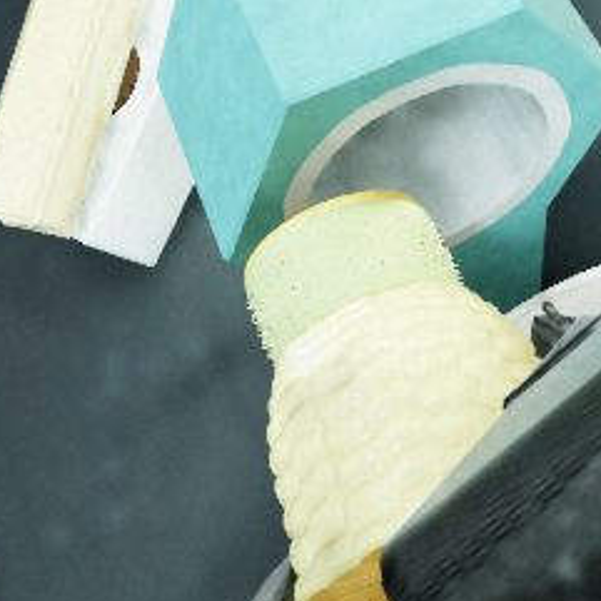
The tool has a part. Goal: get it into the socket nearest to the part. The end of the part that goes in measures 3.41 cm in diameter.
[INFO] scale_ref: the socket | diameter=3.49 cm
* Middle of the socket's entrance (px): (430,175)
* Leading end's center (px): (334,248)
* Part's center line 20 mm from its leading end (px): (394,384)
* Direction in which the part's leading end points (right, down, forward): [-0.37, -0.80, 0.47]
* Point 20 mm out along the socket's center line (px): (493,295)
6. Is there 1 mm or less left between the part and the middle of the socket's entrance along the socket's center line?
No
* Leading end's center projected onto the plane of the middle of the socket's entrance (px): (317,209)
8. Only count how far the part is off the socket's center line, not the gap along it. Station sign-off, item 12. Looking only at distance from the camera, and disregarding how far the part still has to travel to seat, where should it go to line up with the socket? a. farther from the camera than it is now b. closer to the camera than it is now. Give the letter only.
a
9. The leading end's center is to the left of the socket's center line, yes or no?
Yes
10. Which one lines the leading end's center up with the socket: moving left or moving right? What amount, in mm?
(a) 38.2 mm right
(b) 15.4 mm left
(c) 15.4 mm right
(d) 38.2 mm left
c
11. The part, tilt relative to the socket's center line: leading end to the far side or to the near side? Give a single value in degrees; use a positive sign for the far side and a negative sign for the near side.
-3
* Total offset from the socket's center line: 16.0 mm
